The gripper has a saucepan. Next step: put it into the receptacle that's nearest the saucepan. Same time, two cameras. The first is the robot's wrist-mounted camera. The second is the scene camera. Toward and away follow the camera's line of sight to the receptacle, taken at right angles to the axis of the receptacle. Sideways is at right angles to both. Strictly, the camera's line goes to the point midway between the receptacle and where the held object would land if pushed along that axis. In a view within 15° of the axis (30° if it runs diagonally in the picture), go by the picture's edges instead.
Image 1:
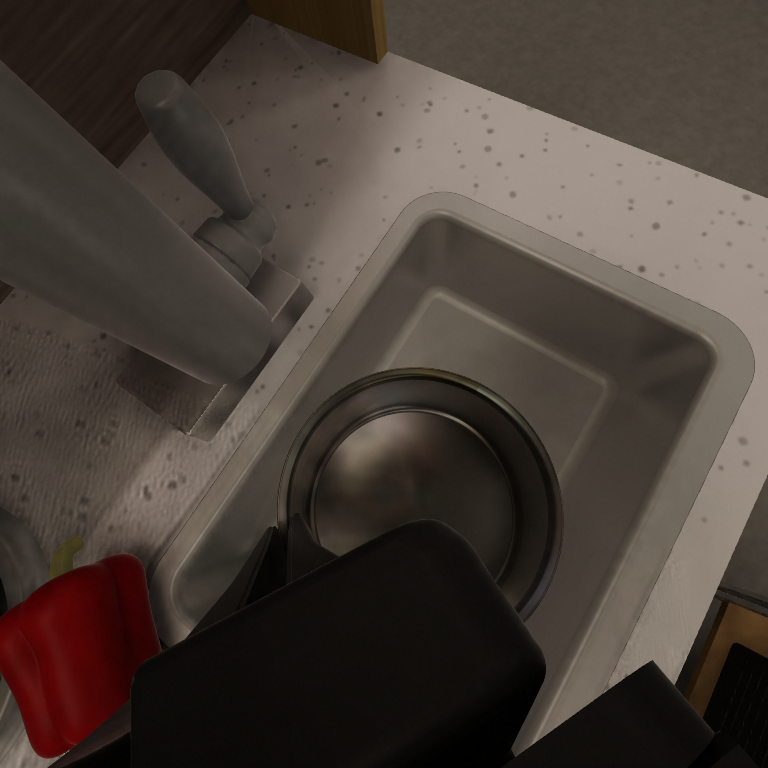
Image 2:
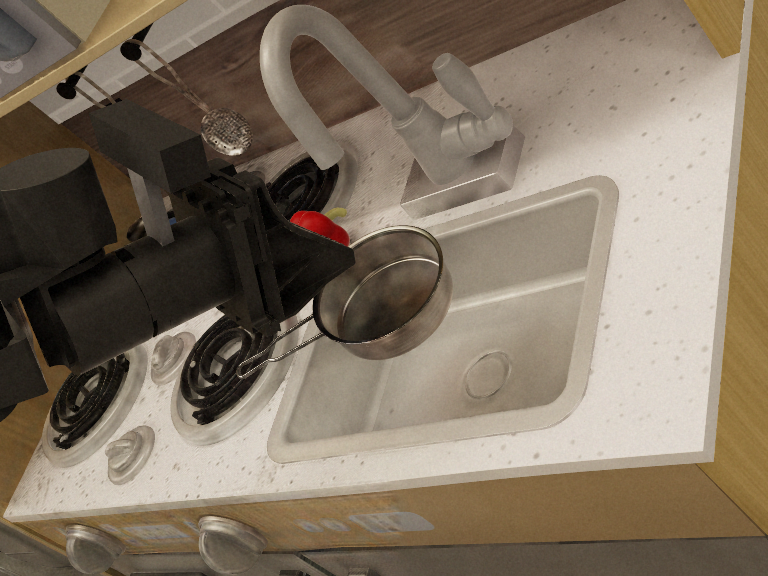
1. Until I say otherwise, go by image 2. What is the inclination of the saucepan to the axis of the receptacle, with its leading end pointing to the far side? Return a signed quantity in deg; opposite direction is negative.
9
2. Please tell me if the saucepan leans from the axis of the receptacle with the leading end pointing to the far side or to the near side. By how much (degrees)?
9° to the far side
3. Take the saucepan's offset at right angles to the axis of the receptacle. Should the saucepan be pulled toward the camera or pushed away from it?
pulled
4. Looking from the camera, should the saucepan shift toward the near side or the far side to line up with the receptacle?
Near side
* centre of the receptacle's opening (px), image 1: [444, 471]
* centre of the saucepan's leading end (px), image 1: [413, 504]
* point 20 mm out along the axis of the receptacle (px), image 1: [447, 470]
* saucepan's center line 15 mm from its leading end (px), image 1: [416, 499]
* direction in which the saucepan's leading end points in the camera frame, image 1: [0.00, 0.41, 0.91]
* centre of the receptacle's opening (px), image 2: [431, 321]
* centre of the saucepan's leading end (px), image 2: [396, 308]
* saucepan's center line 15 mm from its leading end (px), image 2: [386, 295]
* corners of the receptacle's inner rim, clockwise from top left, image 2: [338, 265], [601, 184], [564, 402], [276, 445]
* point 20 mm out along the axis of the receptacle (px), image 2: [412, 305]
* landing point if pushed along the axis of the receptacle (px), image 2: [411, 321]
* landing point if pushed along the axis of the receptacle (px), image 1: [414, 502]
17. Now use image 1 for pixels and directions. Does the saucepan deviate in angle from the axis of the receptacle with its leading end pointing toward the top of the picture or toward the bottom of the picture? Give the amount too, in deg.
10° down
